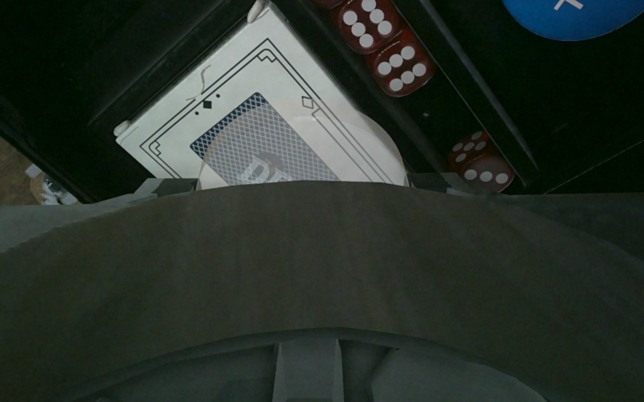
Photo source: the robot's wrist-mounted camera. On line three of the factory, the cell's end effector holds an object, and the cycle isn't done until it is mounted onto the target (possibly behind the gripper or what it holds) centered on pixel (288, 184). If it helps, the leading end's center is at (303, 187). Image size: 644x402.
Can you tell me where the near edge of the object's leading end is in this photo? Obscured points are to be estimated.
(322, 98)
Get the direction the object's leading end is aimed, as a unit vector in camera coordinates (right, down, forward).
[-0.04, -0.64, 0.77]
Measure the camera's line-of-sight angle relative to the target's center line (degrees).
33
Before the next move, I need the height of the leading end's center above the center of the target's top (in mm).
5.9
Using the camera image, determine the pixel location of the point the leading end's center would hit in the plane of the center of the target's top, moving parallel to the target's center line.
(304, 177)
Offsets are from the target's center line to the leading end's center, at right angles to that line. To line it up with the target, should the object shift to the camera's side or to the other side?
the other side
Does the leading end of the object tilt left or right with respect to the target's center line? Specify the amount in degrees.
7° left
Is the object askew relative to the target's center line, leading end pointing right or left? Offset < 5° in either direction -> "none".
Left
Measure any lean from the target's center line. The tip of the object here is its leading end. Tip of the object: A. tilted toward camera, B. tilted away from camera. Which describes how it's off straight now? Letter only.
A
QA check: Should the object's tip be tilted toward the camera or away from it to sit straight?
The tip should be tilted 4° away from the camera.
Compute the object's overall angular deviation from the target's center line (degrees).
8
